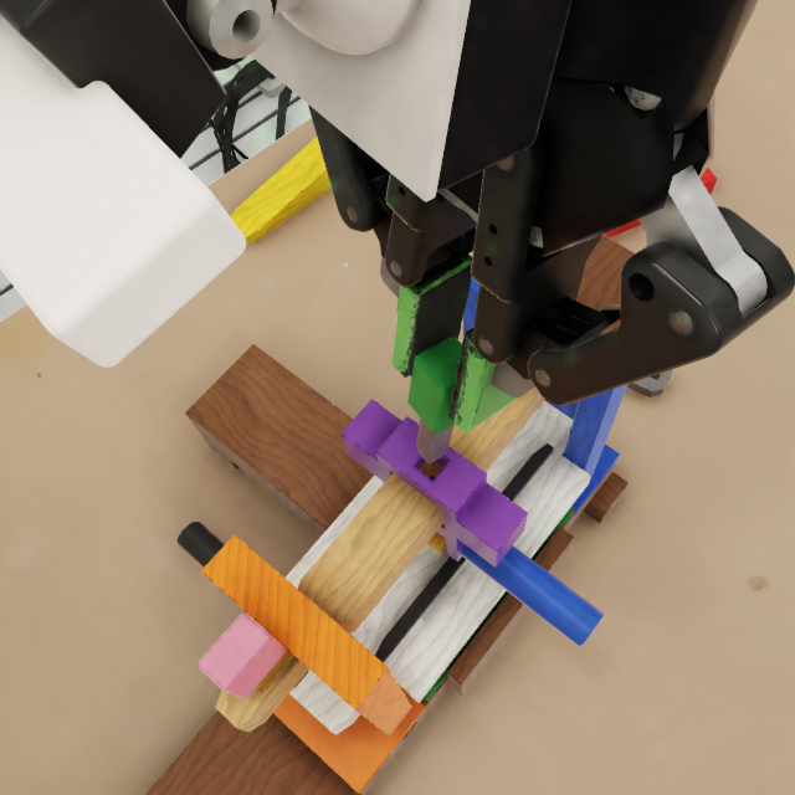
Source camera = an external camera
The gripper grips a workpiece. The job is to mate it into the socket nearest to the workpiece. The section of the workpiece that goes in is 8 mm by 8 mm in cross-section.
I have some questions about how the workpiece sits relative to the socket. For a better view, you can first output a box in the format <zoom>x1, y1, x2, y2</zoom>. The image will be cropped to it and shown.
<zoom>370, 370, 500, 500</zoom>
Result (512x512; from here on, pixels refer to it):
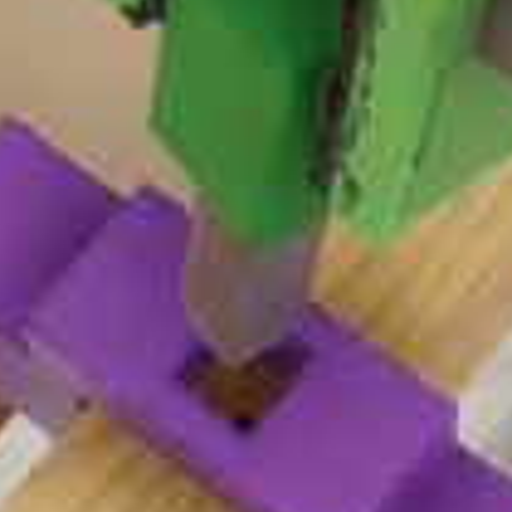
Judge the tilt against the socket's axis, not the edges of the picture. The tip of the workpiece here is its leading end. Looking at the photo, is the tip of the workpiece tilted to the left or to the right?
To the left.
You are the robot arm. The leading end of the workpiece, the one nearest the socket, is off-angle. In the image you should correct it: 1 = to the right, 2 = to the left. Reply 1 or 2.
1
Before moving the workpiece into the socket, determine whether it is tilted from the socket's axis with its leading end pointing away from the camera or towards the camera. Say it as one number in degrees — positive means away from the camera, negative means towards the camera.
-9.9
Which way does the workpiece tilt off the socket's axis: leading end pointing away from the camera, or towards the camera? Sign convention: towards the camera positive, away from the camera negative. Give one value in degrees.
9.9
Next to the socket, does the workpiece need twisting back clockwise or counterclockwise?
counterclockwise
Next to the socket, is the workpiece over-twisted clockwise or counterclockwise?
clockwise
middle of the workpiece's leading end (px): (234, 336)
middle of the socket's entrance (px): (236, 364)
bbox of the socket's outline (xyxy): [163, 296, 310, 433]
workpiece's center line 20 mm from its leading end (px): (261, 207)
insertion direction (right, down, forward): [0.07, 0.43, 0.90]
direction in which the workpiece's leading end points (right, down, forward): [-0.08, 0.59, 0.81]
